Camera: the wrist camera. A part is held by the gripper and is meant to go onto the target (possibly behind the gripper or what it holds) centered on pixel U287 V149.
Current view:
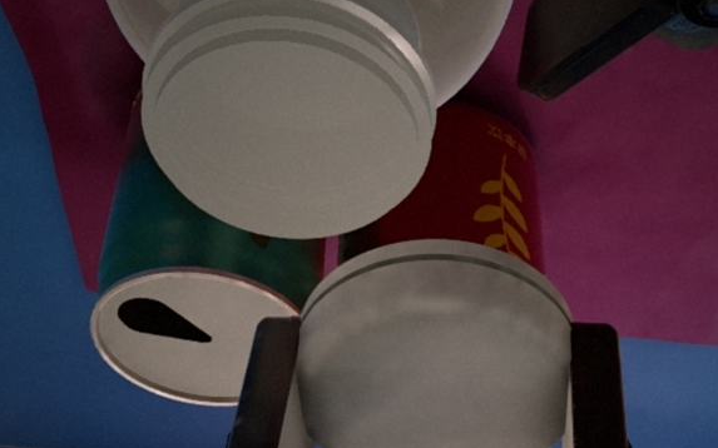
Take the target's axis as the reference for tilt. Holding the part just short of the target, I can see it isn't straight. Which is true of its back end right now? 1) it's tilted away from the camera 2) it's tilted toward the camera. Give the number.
2

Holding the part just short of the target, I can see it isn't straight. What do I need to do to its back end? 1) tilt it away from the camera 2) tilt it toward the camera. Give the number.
1

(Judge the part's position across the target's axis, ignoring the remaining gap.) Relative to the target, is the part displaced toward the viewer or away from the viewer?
Away from the viewer

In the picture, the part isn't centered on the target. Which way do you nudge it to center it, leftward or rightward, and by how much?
Leftward, 21.6 mm
